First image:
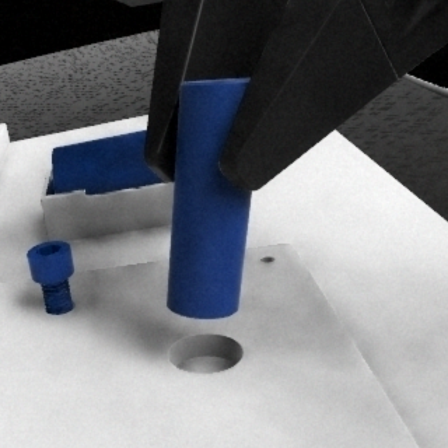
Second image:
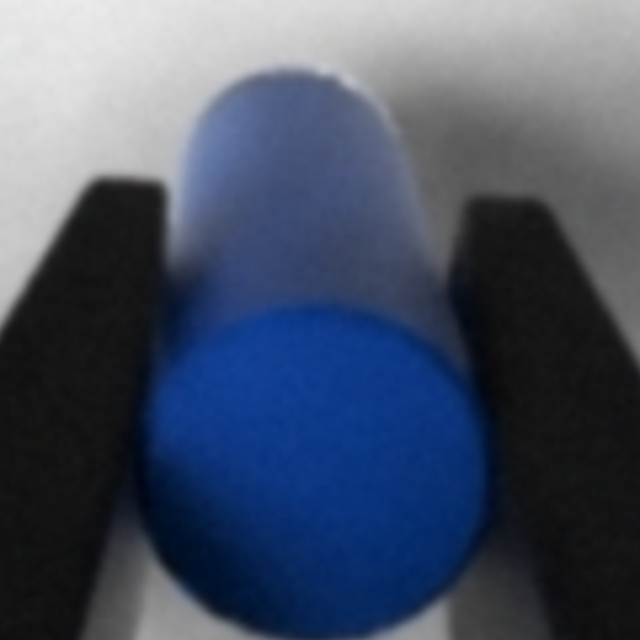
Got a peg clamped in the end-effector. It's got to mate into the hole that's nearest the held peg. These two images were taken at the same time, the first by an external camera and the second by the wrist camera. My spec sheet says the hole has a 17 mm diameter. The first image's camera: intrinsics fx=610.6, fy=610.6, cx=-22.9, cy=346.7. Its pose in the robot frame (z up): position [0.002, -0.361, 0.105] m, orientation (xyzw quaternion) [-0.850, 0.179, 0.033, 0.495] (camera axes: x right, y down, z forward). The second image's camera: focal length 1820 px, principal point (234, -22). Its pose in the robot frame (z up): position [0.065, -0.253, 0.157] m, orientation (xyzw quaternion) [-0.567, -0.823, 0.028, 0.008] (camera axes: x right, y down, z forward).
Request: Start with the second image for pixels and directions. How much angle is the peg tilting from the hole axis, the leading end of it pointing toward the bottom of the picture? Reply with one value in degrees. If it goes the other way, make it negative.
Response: -12.3
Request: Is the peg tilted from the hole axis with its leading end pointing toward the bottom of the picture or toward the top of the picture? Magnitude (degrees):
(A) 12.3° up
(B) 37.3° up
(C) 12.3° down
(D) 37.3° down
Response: A
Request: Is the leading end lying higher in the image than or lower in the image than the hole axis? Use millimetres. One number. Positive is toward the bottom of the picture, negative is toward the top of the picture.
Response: -0.5
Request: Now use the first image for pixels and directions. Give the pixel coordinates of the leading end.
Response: (201, 307)
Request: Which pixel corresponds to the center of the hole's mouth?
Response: (204, 352)
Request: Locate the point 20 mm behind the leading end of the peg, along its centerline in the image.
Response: (209, 223)
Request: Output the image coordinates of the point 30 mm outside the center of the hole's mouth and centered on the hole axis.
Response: (198, 241)
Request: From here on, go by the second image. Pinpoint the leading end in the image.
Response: (294, 181)
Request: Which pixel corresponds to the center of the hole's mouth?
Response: (295, 178)
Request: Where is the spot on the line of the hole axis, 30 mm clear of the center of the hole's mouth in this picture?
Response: (302, 204)
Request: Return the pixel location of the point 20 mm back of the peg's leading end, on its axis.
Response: (300, 271)
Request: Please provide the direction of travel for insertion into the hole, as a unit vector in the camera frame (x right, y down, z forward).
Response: [0.02, 0.06, 1.00]
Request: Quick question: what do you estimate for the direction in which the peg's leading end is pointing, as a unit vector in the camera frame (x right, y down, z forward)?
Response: [0.01, -0.16, 0.99]
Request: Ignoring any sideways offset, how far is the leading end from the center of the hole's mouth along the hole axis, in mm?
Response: 13.1 mm
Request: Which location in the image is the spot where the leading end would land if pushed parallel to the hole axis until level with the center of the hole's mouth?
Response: (291, 172)
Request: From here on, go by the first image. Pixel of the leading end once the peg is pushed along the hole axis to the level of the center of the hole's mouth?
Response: (204, 353)
